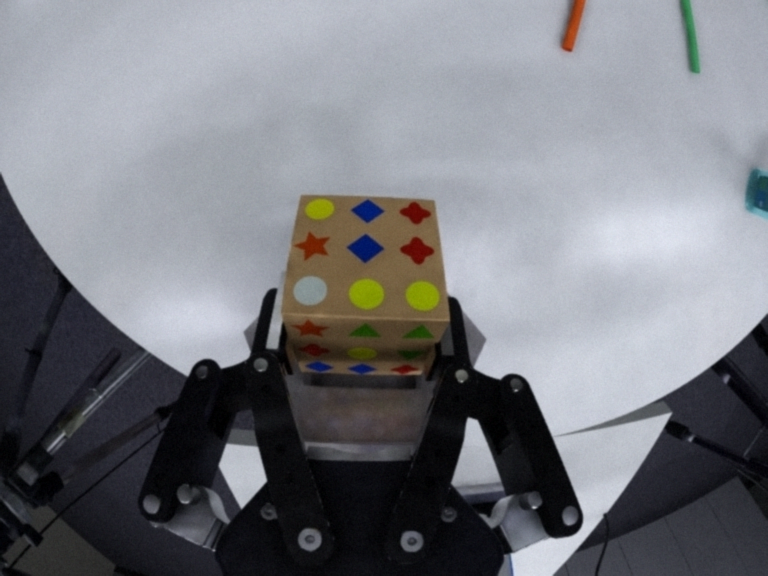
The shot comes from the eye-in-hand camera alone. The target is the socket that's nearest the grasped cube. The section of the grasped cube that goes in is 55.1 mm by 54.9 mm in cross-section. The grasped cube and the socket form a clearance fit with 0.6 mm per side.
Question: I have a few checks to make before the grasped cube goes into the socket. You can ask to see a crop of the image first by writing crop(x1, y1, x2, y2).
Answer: crop(240, 130, 500, 390)
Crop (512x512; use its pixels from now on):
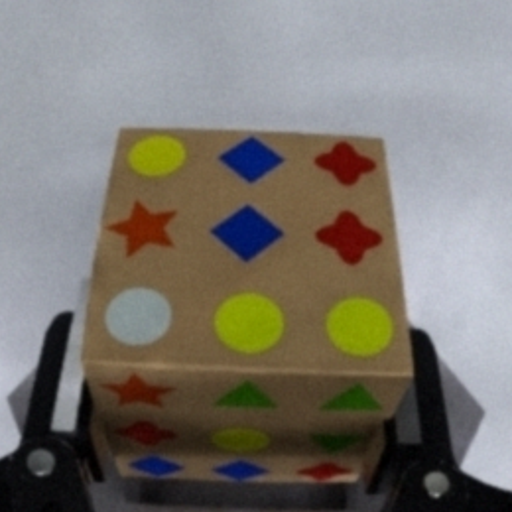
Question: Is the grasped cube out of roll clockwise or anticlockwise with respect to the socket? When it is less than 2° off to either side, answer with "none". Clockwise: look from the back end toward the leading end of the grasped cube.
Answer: none
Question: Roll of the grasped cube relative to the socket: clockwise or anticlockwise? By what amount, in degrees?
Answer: 1° anticlockwise
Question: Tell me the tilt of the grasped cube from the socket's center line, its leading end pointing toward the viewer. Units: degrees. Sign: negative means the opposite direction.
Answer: -8
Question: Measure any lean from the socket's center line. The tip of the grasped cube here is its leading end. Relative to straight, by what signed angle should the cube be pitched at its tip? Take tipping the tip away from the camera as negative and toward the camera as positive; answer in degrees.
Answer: +8°
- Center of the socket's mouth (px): (244, 407)
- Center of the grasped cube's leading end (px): (243, 375)
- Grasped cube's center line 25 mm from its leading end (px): (244, 321)
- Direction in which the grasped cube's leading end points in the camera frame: [-0.05, 0.53, 0.85]
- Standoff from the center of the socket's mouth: 13.3 mm
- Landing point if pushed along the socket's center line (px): (243, 405)
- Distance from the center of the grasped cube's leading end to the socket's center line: 0.8 mm
